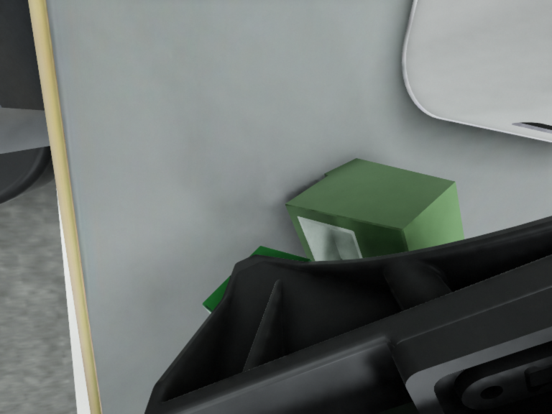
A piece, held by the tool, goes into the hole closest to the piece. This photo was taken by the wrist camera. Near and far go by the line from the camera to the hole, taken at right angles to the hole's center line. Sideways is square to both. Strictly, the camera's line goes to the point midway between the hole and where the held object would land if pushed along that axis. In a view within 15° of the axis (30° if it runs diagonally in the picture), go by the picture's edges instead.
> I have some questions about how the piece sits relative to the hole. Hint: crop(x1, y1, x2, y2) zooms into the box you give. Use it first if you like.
crop(240, 190, 430, 380)
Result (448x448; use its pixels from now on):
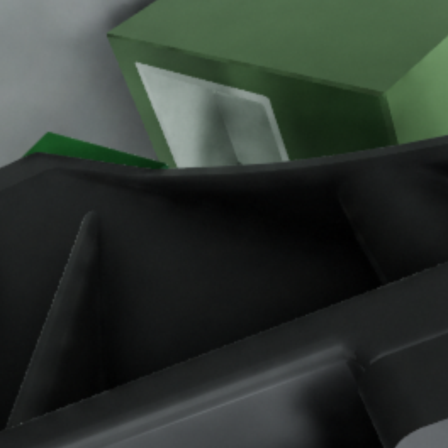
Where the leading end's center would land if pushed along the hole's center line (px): (222, 149)
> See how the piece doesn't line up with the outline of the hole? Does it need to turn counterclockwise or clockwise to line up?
clockwise
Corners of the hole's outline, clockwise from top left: (142, 70), (263, 103), (315, 260), (194, 200)
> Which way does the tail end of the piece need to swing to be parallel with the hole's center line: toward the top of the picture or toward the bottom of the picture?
Up
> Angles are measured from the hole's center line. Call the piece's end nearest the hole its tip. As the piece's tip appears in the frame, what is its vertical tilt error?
Tip tilted up
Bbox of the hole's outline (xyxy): [142, 70, 315, 260]
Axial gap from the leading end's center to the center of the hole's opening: 23.3 mm
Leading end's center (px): (145, 213)
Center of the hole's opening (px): (223, 159)
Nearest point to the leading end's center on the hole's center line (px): (147, 223)
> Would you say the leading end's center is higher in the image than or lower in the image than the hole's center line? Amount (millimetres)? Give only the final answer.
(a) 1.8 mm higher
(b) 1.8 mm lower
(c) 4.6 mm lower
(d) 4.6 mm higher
a
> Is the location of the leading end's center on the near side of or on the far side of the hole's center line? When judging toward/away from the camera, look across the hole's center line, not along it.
Near side
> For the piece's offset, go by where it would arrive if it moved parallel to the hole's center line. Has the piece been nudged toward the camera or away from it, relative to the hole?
Toward it
